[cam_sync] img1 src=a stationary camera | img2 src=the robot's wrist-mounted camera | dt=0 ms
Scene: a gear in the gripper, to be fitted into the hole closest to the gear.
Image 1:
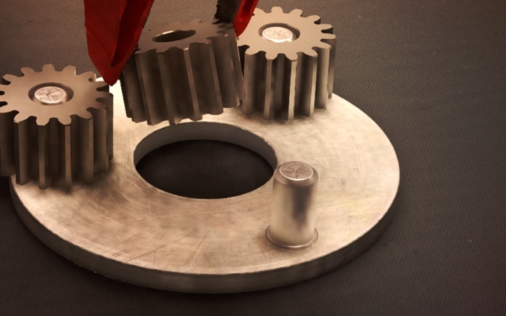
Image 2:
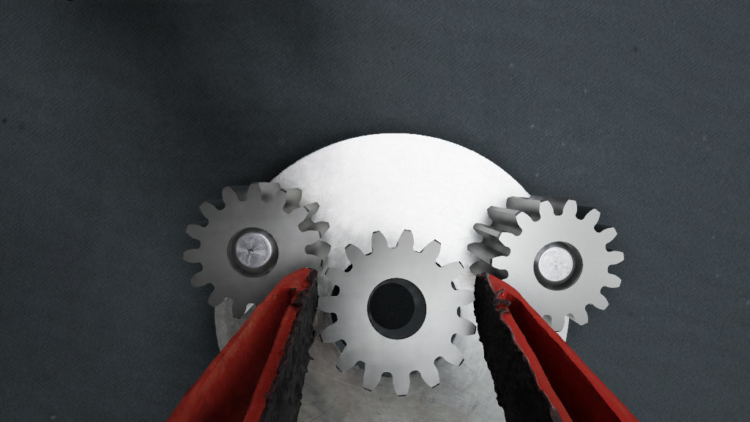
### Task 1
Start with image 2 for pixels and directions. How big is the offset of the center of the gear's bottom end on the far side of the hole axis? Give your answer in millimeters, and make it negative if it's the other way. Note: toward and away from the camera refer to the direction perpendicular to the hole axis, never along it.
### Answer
-10

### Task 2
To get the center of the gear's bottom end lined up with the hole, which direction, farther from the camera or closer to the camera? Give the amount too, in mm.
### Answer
Farther, 10 mm

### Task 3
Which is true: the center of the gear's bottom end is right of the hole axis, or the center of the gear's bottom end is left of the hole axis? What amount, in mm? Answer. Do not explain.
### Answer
0 mm

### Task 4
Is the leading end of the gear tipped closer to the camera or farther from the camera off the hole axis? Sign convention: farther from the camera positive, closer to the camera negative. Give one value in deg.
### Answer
18

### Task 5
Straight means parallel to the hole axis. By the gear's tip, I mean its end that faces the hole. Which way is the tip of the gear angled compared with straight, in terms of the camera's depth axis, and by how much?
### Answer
Away from the camera, 18°
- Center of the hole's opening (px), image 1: [205, 158]
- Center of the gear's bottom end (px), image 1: [186, 105]
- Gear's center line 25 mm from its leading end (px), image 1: [174, 37]
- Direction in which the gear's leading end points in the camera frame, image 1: [0.16, 0.94, 0.31]
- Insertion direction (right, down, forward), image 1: [-0.04, 0.84, 0.53]
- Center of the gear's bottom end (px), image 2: [391, 305]
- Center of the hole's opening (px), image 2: [394, 313]
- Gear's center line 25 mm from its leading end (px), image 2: [396, 308]
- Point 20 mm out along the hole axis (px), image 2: [399, 335]
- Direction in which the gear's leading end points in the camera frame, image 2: [0.00, 0.24, 0.97]
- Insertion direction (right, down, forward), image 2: [-0.03, -0.08, 1.00]
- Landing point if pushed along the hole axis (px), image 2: [388, 289]
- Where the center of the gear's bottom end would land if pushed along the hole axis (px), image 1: [185, 148]
